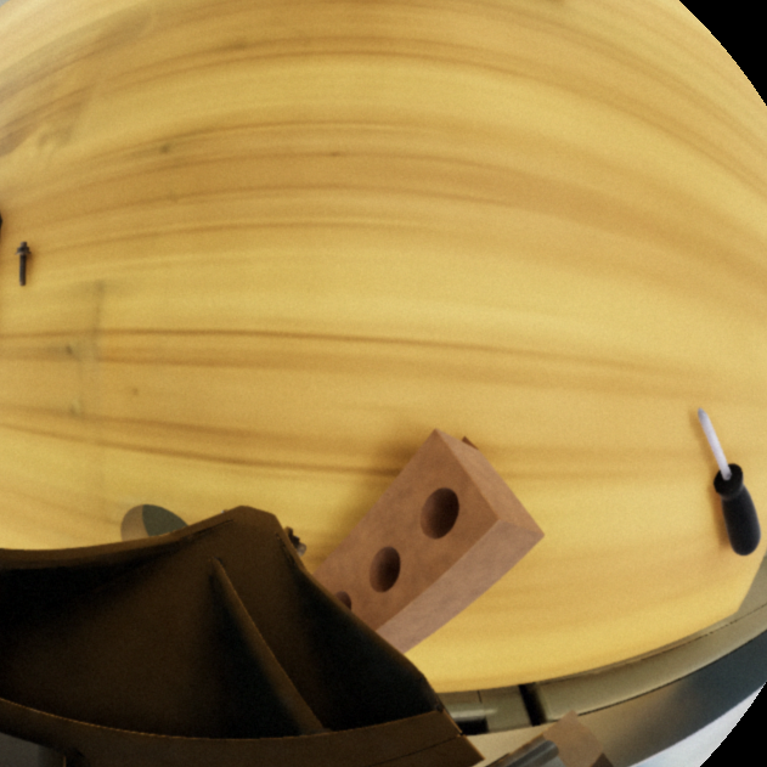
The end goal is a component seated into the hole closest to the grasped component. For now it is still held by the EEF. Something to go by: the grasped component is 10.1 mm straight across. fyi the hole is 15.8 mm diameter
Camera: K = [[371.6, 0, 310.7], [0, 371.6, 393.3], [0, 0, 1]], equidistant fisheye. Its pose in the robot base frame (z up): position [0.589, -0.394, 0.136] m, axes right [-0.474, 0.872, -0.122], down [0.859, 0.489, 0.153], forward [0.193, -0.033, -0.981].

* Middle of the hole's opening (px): [384, 569]
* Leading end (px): [303, 550]
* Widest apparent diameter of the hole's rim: 48 px
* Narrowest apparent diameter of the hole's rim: 30 px
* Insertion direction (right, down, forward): [0.86, 0.40, 0.32]
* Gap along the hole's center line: 27.3 mm
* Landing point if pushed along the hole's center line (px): [374, 568]
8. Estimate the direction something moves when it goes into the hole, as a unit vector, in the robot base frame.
[0.00, 0.94, -0.35]
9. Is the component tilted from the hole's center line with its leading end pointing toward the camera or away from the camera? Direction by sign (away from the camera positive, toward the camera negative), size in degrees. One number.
-7.4
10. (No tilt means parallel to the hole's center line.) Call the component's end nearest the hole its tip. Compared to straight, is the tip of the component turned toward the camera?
Yes
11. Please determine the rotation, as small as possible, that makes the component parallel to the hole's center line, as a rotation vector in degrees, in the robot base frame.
[-10, 0, 1]
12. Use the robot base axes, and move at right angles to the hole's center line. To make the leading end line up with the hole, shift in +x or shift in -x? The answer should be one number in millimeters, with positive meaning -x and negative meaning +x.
+3.4
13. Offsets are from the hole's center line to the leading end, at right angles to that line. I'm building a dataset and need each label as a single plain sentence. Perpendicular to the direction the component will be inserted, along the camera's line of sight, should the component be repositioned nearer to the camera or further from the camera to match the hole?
It should be repositioned nearer to the camera.
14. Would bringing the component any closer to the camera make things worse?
No
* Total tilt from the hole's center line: 10.0°
